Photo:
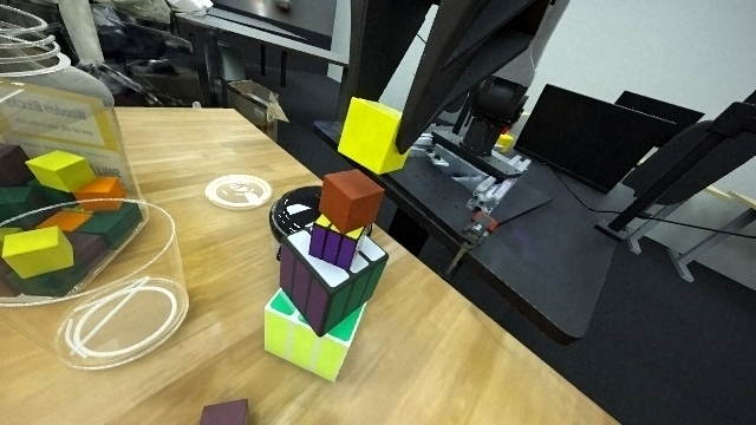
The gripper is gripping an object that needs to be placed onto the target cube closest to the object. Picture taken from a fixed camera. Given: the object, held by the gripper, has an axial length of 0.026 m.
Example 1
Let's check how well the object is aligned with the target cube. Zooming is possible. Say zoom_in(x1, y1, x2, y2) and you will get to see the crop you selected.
zoom_in(290, 70, 460, 240)
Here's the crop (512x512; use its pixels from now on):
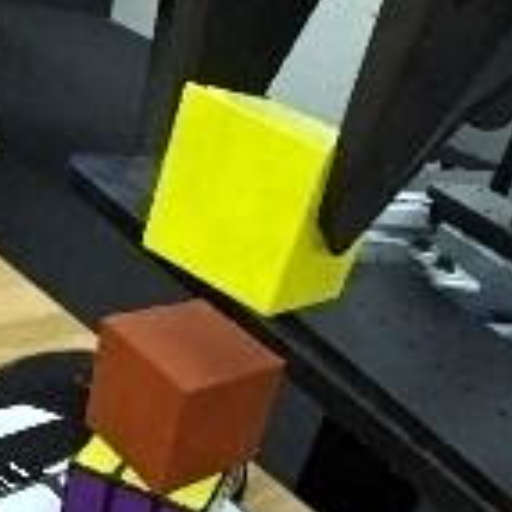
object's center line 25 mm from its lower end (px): (296, 125)

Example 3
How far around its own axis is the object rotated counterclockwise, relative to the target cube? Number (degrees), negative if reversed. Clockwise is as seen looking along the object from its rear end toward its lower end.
11
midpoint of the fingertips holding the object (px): (258, 204)
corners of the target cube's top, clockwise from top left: (99, 316), (203, 297), (288, 362), (187, 391)

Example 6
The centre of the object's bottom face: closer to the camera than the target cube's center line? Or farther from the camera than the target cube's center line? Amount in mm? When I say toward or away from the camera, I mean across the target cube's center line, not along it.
closer, 5.4 mm
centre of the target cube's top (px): (196, 339)
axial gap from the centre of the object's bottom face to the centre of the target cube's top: 17.9 mm

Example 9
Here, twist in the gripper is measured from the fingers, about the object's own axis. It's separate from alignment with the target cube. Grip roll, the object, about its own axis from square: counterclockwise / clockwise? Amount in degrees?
clockwise, 1 degree
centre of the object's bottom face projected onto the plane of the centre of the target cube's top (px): (219, 360)
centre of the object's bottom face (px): (243, 273)

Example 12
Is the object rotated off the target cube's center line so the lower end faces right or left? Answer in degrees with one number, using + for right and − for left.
-4

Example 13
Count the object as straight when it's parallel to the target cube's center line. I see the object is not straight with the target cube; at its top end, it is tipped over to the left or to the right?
It is tipped to the right.
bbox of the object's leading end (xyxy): [139, 237, 338, 319]
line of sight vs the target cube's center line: 61 degrees

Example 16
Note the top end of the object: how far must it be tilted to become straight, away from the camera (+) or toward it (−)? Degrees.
-6°
